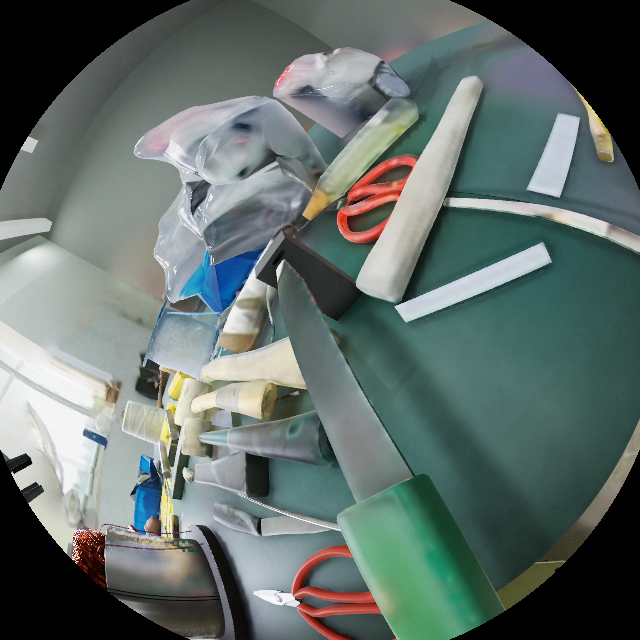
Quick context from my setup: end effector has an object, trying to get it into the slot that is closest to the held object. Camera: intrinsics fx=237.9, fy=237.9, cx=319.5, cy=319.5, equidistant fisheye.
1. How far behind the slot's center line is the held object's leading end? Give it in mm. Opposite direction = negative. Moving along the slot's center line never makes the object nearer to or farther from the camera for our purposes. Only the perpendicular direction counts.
0
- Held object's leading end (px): [280, 264]
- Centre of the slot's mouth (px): [278, 257]
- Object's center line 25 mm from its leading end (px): [290, 284]
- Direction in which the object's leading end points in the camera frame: [-0.33, -0.59, 0.74]
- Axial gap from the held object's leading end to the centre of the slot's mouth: 11 mm
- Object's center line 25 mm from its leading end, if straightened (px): [286, 285]
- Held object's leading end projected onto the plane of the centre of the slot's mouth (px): [278, 257]
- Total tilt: 5 deg
